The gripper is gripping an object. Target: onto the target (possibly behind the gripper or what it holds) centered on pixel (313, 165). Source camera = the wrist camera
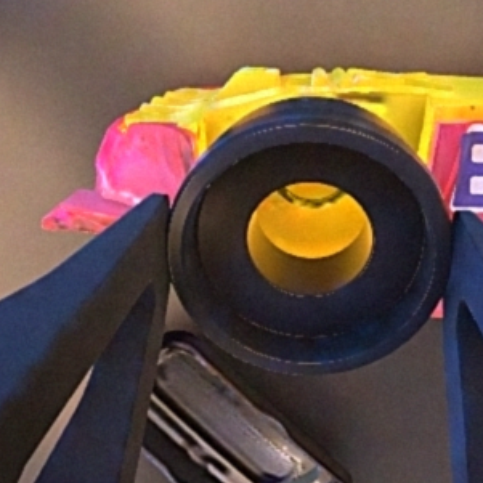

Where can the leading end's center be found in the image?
(311, 207)
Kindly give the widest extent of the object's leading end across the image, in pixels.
229 px
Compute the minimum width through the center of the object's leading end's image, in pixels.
210 px
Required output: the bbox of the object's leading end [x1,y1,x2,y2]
[197, 94, 426, 306]
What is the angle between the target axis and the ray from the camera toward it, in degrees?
13 degrees
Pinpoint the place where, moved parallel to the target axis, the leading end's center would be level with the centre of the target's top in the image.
(311, 186)
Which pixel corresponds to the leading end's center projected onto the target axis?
(313, 184)
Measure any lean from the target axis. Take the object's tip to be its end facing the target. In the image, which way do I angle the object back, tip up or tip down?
Tip down
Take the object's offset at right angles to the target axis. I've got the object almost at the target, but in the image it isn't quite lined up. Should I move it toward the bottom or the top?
top
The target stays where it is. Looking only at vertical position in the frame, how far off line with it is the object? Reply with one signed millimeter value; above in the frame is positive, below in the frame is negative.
-4.6 mm
